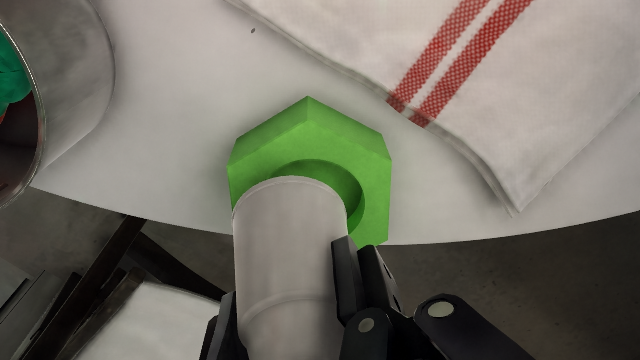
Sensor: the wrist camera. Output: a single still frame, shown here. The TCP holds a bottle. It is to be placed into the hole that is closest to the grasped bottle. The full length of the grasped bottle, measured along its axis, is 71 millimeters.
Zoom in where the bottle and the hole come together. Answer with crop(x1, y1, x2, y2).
crop(100, 40, 420, 360)
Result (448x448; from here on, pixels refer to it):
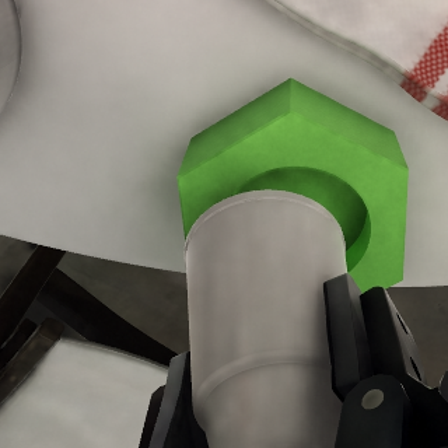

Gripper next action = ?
Tilt the bottle's rear end 5° left and 7° toward the camera, pivoting on its leading end. Move the bottle 9 mm right and 3 mm away from the camera. Then guide it straight in.
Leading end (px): (265, 252)
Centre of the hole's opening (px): (295, 231)
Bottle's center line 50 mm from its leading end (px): (275, 392)
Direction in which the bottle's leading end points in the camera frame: [-0.10, -0.56, 0.82]
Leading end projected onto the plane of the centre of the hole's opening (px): (267, 221)
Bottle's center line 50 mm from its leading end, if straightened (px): (256, 373)
